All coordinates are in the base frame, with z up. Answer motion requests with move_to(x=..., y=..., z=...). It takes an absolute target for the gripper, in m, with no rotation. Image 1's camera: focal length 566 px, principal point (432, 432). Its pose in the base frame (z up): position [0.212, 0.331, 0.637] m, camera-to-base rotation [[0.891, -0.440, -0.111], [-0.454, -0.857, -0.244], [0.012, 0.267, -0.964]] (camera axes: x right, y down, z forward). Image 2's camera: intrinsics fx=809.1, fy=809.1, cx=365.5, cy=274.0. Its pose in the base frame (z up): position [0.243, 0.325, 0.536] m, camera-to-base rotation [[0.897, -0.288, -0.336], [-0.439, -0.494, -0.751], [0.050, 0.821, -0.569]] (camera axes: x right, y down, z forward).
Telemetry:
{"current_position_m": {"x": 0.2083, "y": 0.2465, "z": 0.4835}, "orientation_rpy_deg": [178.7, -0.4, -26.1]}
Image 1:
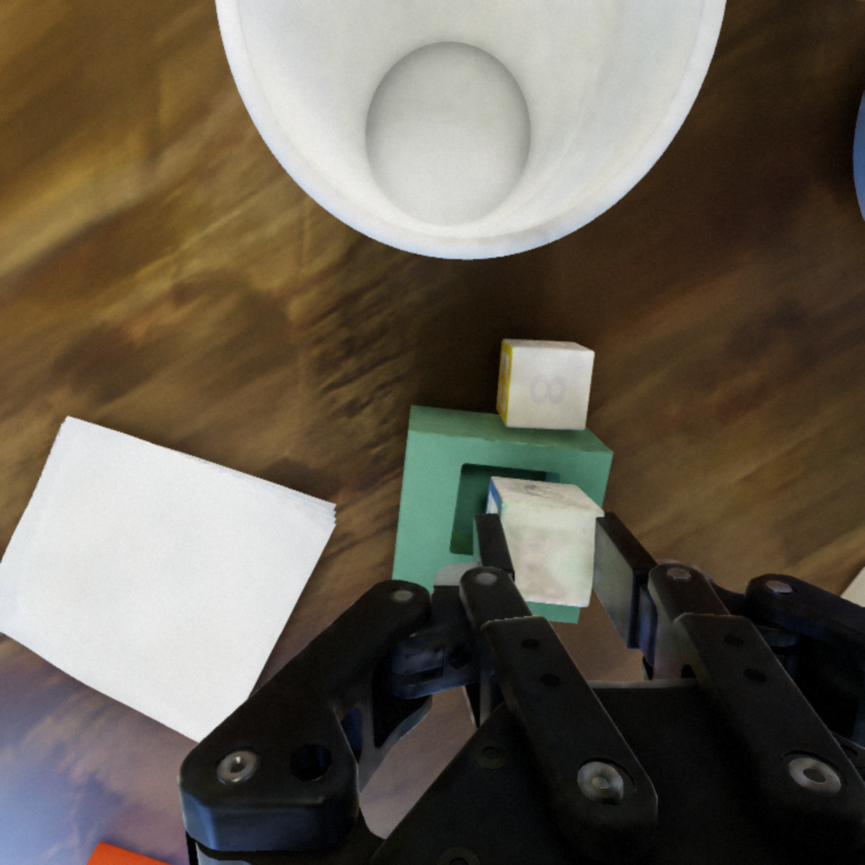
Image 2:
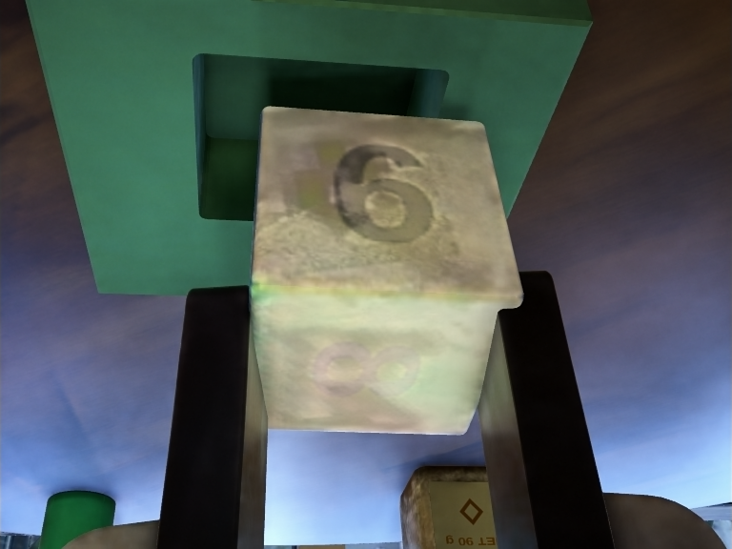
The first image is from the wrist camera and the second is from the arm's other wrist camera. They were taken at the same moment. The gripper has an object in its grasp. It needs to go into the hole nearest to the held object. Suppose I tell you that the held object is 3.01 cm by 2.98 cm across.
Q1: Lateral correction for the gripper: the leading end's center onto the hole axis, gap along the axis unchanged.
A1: move_to(x=0.2017, y=0.2487, z=0.4835)
